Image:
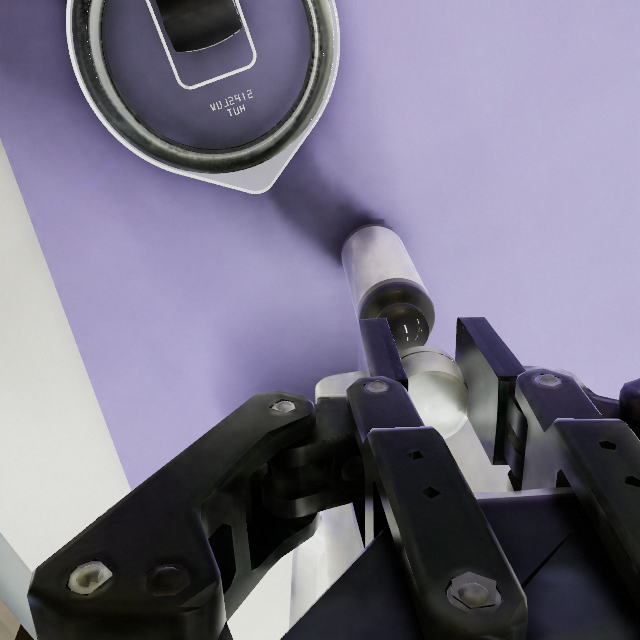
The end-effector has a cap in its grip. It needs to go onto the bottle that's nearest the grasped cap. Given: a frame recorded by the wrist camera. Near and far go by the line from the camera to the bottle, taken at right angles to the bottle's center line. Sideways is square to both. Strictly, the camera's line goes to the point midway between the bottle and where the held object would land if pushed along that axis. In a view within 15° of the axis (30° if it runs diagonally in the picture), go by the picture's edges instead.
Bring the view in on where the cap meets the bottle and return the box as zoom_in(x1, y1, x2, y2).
zoom_in(330, 300, 500, 470)
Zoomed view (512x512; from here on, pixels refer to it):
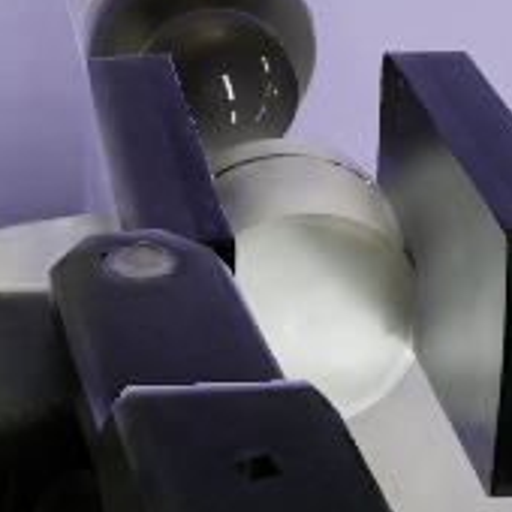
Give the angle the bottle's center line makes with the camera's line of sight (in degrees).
30°
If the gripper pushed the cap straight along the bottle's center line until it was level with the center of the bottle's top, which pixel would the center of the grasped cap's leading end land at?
(223, 116)
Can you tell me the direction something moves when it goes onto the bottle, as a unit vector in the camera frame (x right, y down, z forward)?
[-0.06, -0.45, 0.89]
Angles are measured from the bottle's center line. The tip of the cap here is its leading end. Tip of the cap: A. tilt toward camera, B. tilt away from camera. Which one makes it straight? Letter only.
A
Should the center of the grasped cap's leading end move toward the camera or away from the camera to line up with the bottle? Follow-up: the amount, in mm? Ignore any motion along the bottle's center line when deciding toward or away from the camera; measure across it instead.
toward, 1.7 mm
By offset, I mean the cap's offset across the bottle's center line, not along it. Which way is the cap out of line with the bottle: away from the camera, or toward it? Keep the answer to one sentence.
It is out of line away from the camera.
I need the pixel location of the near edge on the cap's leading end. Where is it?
(233, 144)
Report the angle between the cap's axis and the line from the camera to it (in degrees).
31°
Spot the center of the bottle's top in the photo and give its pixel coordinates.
(218, 102)
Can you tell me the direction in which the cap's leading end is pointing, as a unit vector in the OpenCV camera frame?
[-0.04, -0.40, 0.92]
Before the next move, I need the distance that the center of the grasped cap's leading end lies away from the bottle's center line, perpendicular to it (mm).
1.7 mm
